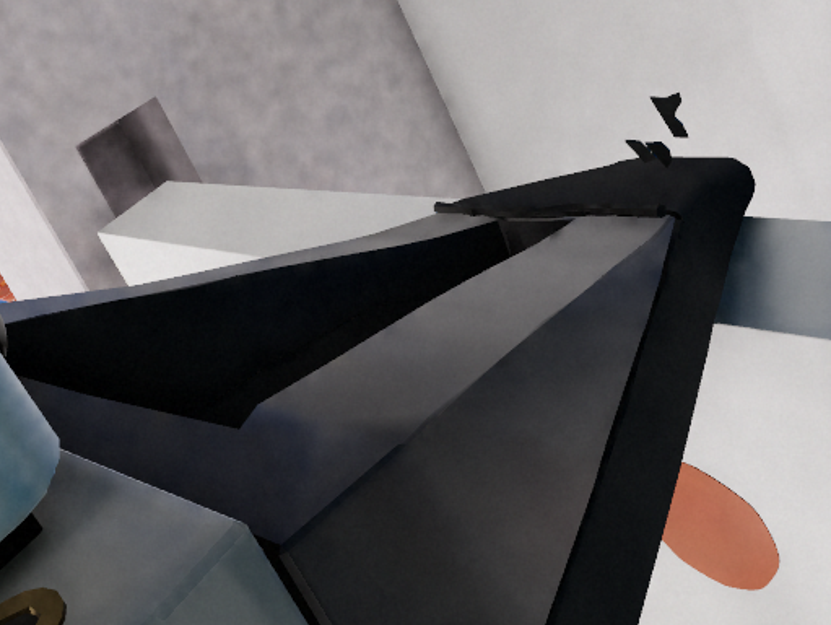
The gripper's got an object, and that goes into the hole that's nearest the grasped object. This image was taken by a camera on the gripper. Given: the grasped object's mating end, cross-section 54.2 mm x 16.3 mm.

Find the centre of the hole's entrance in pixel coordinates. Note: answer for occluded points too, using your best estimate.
(191, 255)

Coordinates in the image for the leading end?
(202, 329)

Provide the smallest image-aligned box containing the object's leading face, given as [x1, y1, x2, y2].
[95, 180, 295, 468]

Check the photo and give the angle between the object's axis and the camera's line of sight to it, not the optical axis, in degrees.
33°

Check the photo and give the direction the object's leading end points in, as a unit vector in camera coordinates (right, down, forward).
[-0.60, -0.07, 0.79]

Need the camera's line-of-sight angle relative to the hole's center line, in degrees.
34°

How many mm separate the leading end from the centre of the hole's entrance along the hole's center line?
7.6 mm

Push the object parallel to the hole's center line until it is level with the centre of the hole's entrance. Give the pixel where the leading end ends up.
(179, 330)

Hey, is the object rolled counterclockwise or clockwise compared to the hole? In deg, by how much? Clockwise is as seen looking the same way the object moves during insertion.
counterclockwise, 4°

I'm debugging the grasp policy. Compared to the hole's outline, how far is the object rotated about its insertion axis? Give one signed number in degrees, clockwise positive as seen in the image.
-4°

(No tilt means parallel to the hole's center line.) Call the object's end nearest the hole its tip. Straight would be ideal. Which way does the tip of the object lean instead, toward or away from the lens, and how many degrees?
Away from the lens, 3°

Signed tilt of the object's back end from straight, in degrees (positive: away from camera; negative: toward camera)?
-3°

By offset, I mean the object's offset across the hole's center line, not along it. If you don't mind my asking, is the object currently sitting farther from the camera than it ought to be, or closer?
closer

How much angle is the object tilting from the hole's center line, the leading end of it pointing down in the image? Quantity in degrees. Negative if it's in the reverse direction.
-9

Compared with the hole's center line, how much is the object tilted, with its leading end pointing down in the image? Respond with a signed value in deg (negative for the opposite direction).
-9
